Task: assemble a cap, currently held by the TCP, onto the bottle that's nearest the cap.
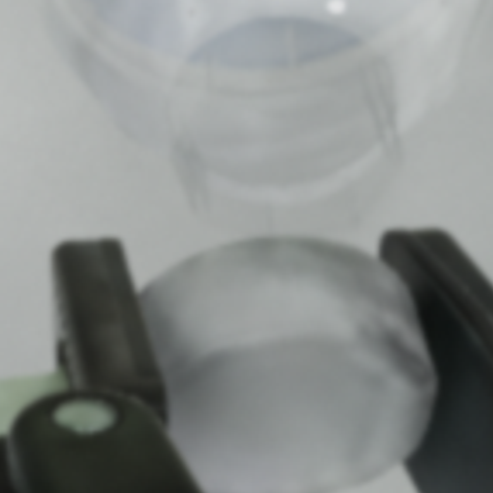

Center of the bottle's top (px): (285, 160)
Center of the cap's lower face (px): (261, 327)
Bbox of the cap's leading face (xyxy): [113, 230, 411, 412]
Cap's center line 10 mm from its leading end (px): (279, 411)
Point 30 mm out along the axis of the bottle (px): (306, 355)
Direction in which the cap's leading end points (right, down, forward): [-0.02, -0.71, 0.71]
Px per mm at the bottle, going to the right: 9.7
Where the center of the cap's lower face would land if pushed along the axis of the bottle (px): (253, 223)
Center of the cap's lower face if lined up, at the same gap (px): (296, 262)
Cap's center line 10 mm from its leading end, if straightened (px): (267, 398)
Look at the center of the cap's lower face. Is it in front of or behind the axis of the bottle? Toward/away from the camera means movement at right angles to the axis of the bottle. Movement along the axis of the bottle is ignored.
Behind
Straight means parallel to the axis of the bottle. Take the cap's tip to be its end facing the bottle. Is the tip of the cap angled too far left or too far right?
Too far left
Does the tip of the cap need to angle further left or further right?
Further right
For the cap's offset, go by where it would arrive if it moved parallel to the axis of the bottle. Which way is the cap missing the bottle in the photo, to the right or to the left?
It's missing it to the left.
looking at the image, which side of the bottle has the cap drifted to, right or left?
left
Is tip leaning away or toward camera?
toward
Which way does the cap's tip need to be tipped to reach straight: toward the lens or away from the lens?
Away from the lens, by 11.9°.
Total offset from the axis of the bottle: 9.0 mm
